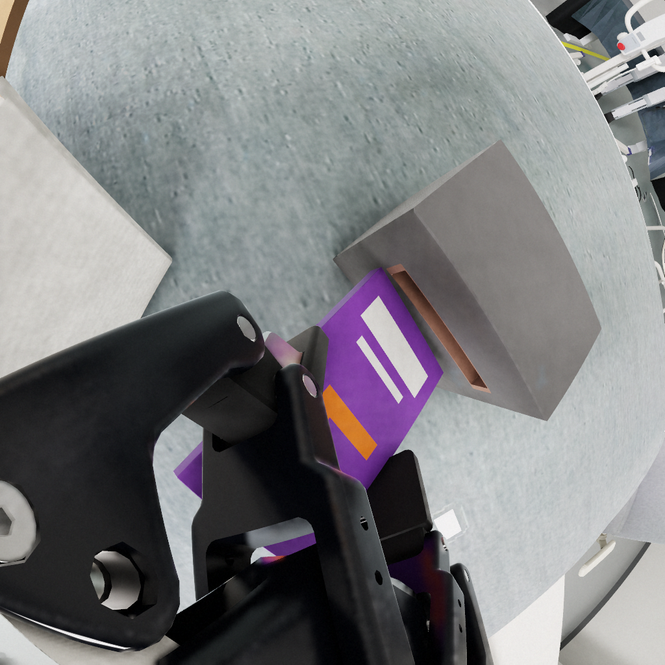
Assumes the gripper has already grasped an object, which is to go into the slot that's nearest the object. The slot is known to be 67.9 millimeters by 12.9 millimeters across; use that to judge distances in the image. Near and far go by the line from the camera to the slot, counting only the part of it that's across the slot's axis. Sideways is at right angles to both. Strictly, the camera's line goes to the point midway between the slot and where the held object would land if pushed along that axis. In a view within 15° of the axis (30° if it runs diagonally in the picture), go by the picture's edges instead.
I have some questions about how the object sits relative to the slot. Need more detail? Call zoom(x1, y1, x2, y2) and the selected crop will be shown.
zoom(290, 180, 610, 500)
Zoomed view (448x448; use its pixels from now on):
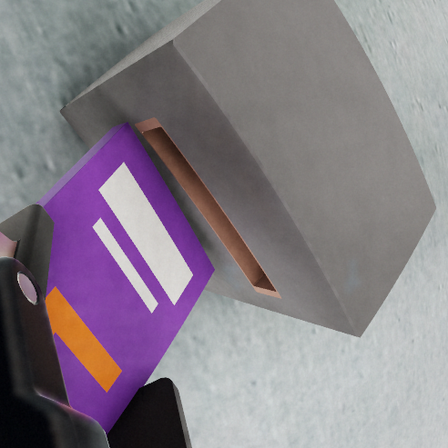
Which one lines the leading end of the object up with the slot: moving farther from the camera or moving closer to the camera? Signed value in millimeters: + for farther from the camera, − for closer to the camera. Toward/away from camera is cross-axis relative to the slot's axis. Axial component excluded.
-9.4
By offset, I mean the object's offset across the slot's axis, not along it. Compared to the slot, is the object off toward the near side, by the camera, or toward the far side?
Toward the far side, 9.4 mm.
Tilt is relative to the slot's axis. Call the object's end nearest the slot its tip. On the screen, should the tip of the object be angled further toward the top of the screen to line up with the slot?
No
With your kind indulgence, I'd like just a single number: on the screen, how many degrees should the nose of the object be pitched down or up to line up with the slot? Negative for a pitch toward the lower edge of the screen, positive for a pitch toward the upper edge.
-7°
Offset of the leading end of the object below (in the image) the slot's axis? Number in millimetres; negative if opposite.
-13.7
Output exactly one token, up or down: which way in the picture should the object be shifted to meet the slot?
down
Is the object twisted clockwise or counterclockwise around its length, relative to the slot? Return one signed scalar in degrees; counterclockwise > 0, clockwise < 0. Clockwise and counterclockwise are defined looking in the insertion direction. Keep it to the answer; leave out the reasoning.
-7
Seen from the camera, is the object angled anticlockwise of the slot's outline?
No
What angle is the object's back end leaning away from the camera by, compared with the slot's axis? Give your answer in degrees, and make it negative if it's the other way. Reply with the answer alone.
-20
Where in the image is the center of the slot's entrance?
(214, 215)
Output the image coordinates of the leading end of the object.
(168, 202)
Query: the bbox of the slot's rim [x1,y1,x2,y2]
[141, 126, 276, 291]
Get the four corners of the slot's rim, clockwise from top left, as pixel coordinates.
(141, 132), (161, 126), (276, 291), (253, 285)
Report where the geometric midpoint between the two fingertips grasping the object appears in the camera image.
(82, 313)
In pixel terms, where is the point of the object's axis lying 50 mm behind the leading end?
(84, 312)
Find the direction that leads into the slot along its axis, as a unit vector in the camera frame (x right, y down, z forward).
[0.72, -0.67, 0.18]
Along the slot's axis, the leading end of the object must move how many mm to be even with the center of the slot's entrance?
4.1 mm
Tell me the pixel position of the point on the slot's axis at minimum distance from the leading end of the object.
(205, 224)
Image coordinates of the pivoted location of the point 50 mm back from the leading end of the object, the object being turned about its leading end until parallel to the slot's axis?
(59, 308)
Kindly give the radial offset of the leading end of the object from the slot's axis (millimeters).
16.6 mm
